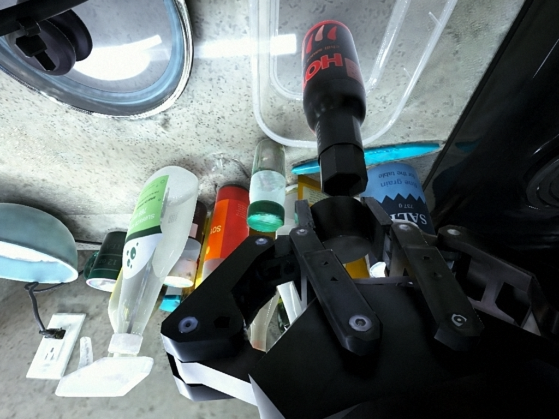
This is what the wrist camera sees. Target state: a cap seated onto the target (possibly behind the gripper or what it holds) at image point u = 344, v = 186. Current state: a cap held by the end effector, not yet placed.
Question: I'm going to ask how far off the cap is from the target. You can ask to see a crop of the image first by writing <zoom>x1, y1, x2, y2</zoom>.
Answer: <zoom>270, 160, 390, 280</zoom>
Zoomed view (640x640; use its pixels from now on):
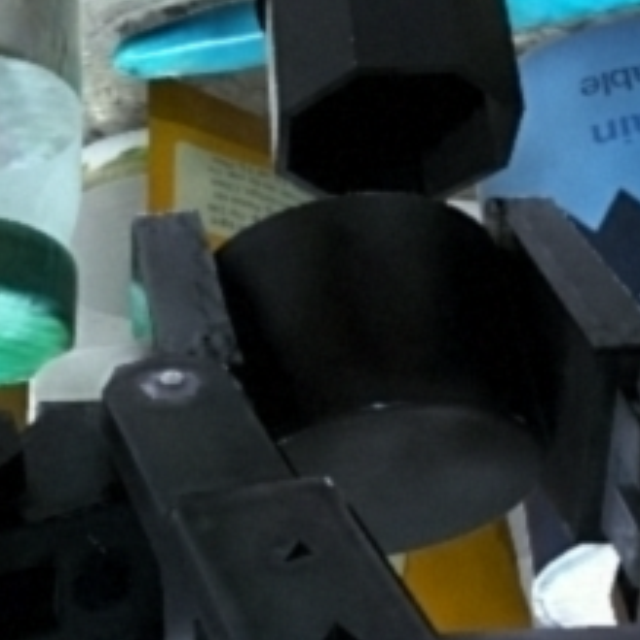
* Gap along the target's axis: 17.4 mm
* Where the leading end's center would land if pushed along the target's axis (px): (329, 162)
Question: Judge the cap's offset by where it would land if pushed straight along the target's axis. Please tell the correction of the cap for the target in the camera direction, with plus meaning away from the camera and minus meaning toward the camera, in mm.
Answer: -2.6 mm
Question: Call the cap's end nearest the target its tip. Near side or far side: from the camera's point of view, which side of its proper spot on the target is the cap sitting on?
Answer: Far side
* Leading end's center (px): (340, 288)
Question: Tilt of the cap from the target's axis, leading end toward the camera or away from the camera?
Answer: Away
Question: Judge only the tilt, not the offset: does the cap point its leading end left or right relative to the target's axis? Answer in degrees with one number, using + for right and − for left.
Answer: -5
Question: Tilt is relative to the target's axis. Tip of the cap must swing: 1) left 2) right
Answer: 2
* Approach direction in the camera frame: [0.03, -0.84, 0.54]
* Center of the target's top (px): (395, 142)
